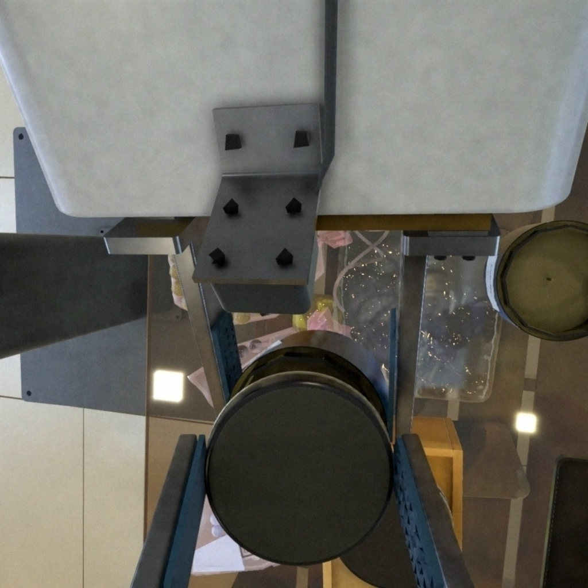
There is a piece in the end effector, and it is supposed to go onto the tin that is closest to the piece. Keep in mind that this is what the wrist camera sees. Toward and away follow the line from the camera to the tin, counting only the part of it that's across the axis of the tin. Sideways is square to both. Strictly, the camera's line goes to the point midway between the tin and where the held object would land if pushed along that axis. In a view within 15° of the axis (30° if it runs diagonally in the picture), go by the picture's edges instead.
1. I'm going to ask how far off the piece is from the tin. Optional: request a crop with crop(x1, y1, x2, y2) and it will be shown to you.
crop(40, 228, 400, 588)
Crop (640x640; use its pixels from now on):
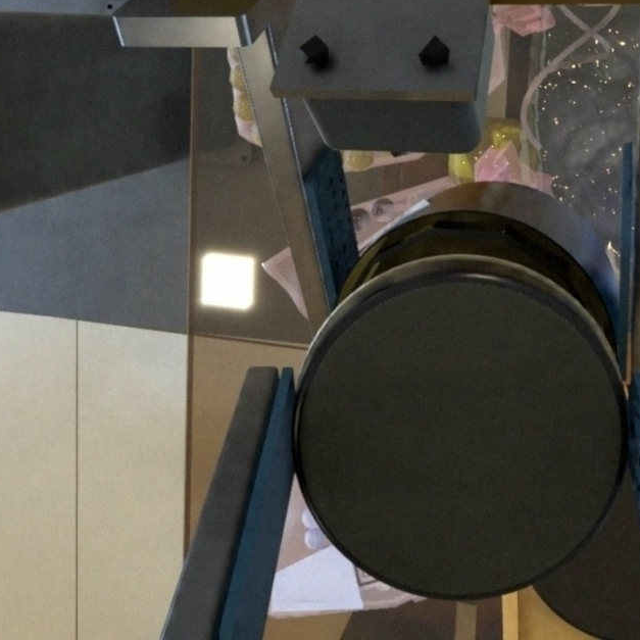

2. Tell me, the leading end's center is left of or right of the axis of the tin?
Right

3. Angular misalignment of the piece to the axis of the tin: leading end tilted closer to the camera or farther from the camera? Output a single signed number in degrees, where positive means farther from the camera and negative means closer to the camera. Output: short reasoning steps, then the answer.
Leading end at [459, 417]
10 mm back along its center line: [461, 439]
If it were straight, that would be at [449, 440]
The difference has a component of 5.4 px closer to the camera
At about 4.84 px/mm, that's 5.4 / 4.84 = 1.1 mm
Its rear end leans asin(1.1 / 10) = 6° that way, so its leading end points farther from the camera
So: 6

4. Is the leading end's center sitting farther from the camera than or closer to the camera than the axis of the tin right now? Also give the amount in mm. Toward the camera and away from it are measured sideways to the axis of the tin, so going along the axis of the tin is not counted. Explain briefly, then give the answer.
Leading end at [459, 417], tin at [465, 362]
Gap along the axis ≈ 8.6 mm
Pushed straight on, it lands at [467, 399]
Its miss has a component of 32.1 px farther from the camera
Scale that way ≈ 4.42 px/mm
Offset = 32.1 / 4.42 = 7.3 mm
So: 7.3 mm farther

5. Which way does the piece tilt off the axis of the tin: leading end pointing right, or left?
Left
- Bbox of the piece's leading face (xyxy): [294, 254, 625, 576]
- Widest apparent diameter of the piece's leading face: 332 px
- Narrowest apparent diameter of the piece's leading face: 321 px
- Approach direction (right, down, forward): [0.20, -0.10, 0.97]
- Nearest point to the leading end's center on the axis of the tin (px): [457, 378]
